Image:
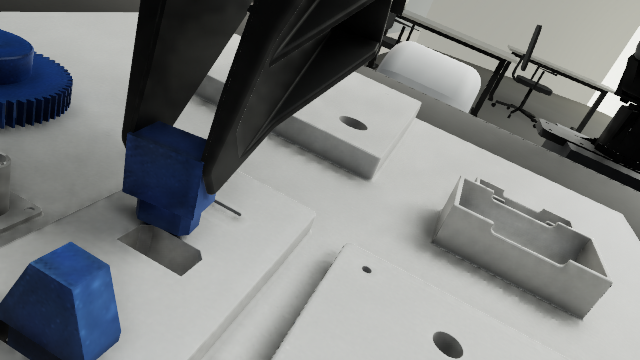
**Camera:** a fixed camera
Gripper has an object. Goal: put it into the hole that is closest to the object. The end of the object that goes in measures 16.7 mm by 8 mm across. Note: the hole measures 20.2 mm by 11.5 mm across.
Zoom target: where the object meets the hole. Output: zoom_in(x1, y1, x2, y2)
zoom_in(10, 110, 260, 360)
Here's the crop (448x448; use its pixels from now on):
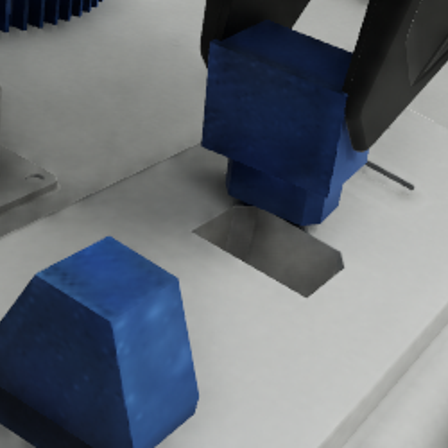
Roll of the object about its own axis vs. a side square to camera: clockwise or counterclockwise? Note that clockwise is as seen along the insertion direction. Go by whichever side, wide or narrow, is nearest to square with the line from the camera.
clockwise
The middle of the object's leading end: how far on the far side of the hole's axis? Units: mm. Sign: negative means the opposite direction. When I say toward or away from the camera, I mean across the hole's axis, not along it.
9.3
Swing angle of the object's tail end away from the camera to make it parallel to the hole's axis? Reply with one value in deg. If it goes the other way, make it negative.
0.6
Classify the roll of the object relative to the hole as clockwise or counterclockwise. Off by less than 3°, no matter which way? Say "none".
counterclockwise
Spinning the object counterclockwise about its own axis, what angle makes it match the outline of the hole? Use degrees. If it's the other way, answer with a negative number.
-5.5
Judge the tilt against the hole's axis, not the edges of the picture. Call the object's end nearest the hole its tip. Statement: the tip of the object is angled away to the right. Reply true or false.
true
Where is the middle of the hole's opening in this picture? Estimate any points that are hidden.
(274,245)
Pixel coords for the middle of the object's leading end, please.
(278,198)
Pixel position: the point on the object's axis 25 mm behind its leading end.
(300,58)
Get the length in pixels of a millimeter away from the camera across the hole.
4.4
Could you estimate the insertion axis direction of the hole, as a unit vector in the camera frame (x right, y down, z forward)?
[-0.34, 0.83, 0.44]
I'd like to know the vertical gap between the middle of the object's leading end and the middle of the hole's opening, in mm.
1.6 mm
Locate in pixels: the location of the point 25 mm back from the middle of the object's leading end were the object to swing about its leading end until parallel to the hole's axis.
(311,60)
